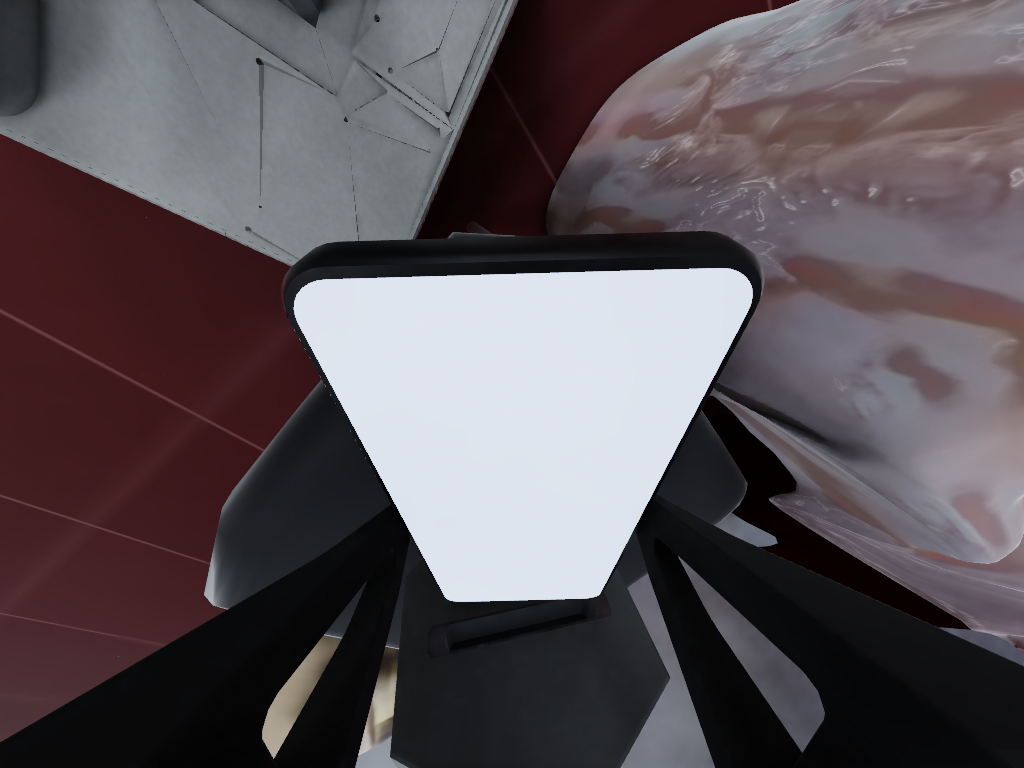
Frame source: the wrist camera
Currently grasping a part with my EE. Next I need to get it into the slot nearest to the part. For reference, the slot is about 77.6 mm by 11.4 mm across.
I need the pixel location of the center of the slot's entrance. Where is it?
(522, 621)
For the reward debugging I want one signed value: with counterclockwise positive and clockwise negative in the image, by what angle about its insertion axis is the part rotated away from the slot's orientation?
-10°
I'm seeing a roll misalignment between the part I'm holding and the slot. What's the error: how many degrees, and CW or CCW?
10° CW
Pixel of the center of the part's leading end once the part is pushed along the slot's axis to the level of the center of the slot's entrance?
(522, 615)
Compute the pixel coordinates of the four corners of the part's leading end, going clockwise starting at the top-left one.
(455, 584), (588, 580), (591, 599), (453, 603)
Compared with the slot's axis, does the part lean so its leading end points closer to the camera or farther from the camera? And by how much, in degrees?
farther, 12°
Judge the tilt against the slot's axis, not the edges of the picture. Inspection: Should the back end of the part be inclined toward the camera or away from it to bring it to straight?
The back end should be inclined 12° away from the camera.
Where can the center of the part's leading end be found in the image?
(522, 591)
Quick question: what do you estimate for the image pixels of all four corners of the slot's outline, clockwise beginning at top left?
(445, 625), (588, 593), (597, 616), (445, 652)
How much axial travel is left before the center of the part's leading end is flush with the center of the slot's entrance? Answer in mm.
23 mm
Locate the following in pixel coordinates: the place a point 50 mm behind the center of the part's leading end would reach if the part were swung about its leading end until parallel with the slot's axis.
(523, 524)
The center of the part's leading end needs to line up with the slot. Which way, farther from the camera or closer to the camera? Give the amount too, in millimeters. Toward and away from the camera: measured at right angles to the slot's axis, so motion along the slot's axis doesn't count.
closer, 2 mm
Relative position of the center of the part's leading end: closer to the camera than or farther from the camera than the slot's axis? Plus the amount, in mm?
farther, 2 mm
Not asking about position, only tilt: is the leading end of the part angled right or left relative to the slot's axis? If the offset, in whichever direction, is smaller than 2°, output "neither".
neither
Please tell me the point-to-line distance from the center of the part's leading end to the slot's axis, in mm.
2 mm
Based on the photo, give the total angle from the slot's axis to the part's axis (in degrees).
12°
